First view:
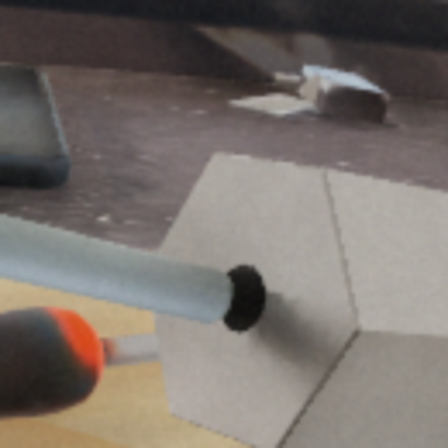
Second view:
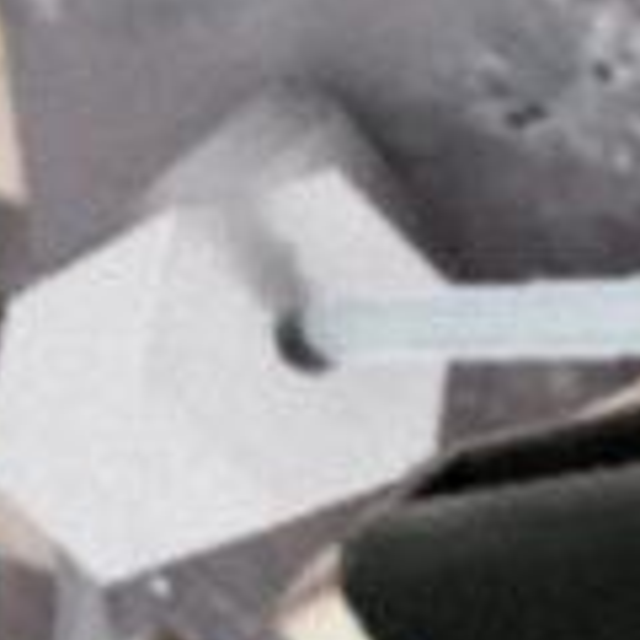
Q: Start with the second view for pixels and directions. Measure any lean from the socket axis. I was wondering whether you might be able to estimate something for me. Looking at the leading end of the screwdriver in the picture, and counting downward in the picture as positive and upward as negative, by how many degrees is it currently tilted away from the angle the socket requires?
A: -12°

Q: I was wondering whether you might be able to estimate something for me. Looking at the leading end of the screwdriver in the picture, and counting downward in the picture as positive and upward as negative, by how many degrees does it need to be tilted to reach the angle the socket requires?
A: +12°
